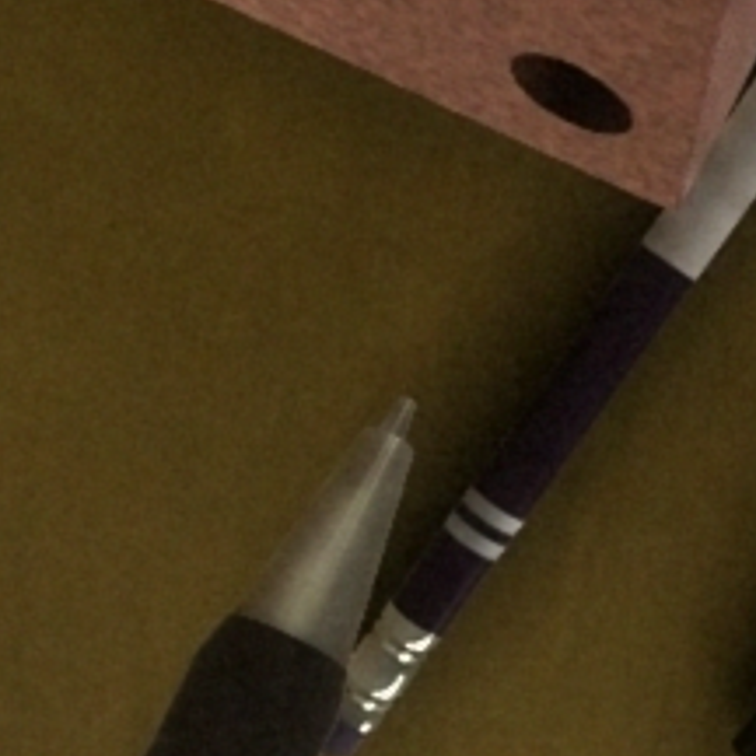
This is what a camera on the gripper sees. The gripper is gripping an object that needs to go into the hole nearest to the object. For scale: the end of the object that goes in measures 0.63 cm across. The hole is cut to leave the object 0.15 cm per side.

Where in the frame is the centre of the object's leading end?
[408, 400]
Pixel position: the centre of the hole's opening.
[571, 95]
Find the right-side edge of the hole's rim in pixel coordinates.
[631, 128]
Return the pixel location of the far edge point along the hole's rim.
[558, 117]
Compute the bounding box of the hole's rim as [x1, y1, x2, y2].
[509, 53, 633, 134]
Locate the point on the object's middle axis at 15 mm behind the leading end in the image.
[313, 595]
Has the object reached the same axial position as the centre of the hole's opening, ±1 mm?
No
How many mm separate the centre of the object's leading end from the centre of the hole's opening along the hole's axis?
23.4 mm
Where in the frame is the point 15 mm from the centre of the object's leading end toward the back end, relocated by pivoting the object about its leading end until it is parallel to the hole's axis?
[304, 595]
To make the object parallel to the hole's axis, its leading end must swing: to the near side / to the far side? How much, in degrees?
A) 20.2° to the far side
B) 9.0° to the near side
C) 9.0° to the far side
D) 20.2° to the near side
B
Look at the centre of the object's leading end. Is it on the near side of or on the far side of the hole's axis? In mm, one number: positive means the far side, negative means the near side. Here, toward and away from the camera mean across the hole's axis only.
2.7
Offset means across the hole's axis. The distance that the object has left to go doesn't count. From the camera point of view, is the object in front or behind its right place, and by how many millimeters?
Behind, 2.7 mm
